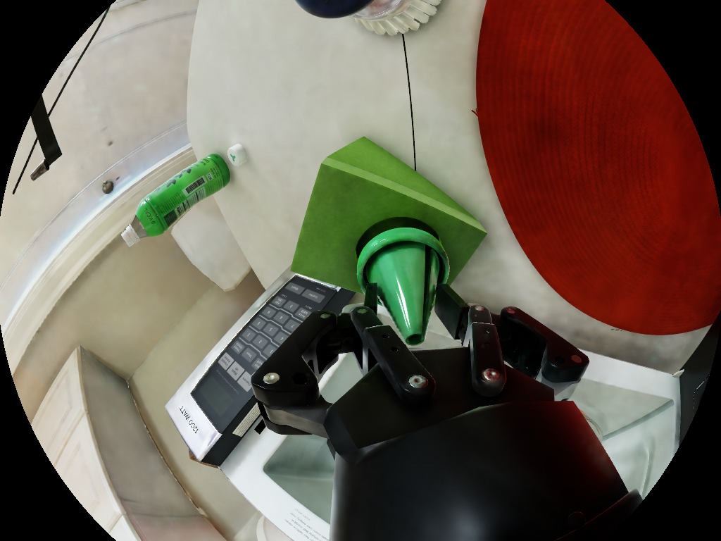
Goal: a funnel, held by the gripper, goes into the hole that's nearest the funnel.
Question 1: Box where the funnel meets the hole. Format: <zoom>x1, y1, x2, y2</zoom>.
<zoom>290, 150, 500, 360</zoom>
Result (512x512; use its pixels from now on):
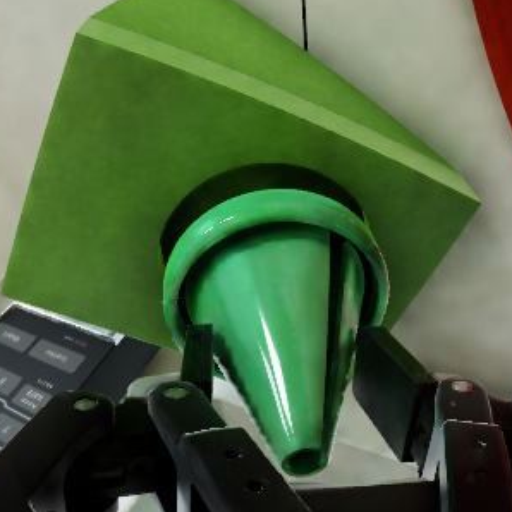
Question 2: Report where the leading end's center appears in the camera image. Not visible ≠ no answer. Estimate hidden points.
[274, 287]
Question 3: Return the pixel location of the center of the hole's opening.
[266, 261]
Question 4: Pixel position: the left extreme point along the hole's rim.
[160, 277]
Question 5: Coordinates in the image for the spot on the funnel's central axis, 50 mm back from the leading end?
[295, 403]
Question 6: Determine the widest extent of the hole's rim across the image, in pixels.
215 px
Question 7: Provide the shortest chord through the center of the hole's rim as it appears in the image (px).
178 px
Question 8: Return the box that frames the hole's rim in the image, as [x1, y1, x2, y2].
[159, 162, 372, 342]
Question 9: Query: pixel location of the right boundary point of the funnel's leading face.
[382, 270]
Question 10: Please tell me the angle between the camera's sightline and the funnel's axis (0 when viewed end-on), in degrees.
37°
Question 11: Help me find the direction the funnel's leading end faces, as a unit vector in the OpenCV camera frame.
[0.02, -0.59, 0.80]
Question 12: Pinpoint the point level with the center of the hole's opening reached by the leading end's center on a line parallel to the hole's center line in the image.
[271, 268]
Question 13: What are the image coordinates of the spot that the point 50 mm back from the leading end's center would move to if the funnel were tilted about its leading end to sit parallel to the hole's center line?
[291, 405]
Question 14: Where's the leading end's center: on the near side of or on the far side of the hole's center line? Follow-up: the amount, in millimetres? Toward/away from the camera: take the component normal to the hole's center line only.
far side, 3.1 mm
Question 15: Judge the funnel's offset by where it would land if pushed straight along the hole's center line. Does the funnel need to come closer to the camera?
Yes.
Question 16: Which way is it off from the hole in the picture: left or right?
Right
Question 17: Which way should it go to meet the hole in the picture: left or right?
Left
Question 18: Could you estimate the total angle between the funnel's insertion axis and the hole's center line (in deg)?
1°
